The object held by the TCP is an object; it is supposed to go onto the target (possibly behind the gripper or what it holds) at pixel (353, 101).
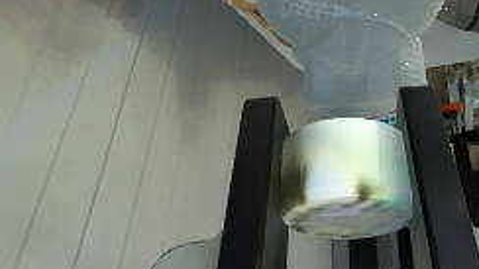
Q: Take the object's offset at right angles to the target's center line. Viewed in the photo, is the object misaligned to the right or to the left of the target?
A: Left

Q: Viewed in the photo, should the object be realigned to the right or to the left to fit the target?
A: Right

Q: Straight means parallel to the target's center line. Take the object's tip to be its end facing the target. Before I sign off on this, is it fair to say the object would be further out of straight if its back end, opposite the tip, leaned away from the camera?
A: No

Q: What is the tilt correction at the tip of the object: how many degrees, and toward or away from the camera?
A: 12° toward the camera
